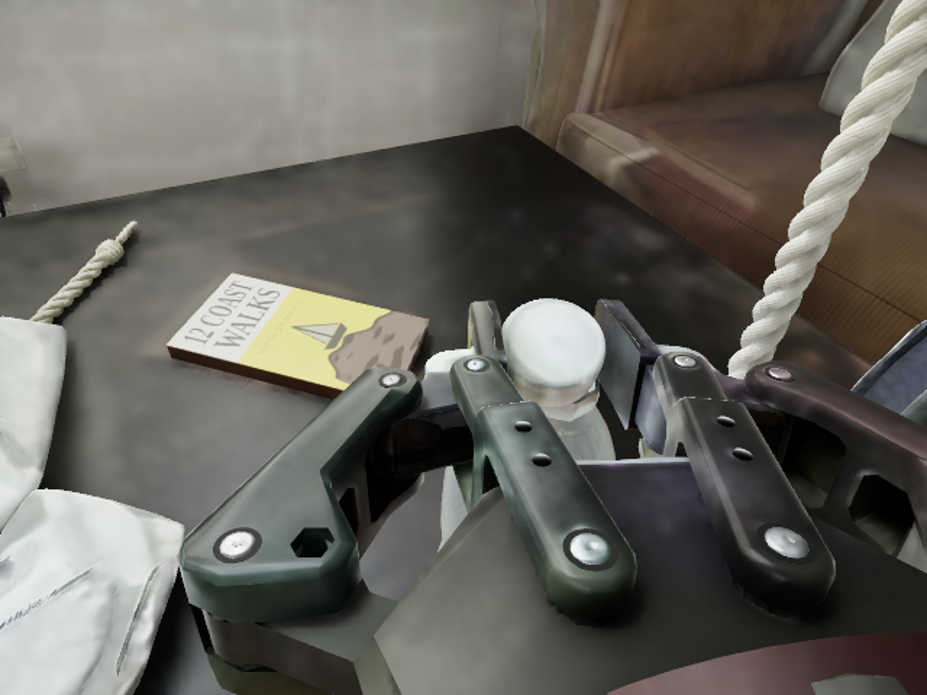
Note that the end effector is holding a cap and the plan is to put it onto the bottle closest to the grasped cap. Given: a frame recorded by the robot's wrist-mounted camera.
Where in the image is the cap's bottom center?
[546, 361]
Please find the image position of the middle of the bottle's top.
[562, 372]
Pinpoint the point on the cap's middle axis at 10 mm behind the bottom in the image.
[552, 343]
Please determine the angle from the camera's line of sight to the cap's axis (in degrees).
31 degrees
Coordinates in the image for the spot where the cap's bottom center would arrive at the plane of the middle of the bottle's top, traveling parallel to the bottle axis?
[544, 372]
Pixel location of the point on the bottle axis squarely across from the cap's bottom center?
[565, 361]
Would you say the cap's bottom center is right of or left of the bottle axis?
Left
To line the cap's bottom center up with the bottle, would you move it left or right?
Right
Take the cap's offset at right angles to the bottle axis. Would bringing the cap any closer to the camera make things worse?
Yes
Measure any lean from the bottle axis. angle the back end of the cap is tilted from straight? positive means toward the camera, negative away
+16°
